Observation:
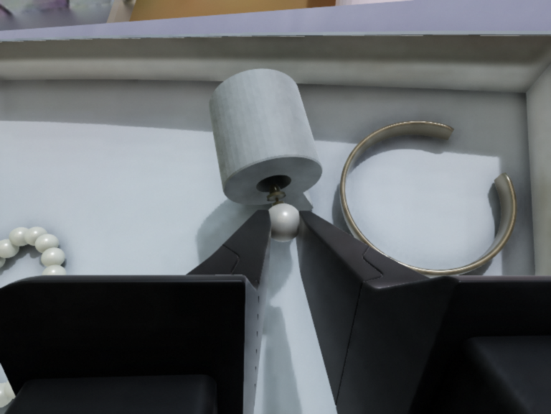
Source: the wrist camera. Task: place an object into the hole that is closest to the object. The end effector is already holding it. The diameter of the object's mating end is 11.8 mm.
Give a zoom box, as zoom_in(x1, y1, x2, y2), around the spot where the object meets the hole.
zoom_in(220, 150, 330, 260)
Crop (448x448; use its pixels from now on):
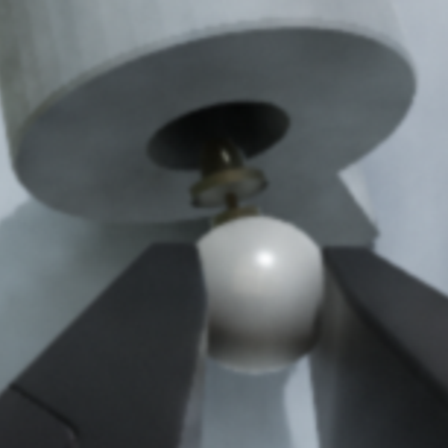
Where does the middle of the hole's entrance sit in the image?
[218, 137]
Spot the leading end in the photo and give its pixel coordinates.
[215, 139]
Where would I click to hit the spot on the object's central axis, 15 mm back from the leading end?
[258, 306]
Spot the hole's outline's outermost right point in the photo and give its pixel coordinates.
[290, 120]
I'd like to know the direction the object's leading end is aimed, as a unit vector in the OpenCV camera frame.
[-0.24, -0.94, 0.25]
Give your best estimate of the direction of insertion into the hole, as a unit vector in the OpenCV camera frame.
[-0.21, -0.91, 0.36]
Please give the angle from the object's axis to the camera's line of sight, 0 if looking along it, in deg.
72
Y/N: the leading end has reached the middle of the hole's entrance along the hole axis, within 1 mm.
Yes
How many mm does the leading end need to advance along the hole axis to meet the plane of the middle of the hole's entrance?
0.3 mm
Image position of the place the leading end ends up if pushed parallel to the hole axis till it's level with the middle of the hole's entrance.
[214, 136]
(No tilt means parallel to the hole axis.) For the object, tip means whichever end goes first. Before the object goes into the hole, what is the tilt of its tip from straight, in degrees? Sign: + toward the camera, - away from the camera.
+7°
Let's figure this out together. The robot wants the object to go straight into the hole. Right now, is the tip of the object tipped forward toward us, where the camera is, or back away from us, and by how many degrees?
Forward toward us, 7 degrees.
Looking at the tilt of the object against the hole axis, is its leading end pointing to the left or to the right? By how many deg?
1° left
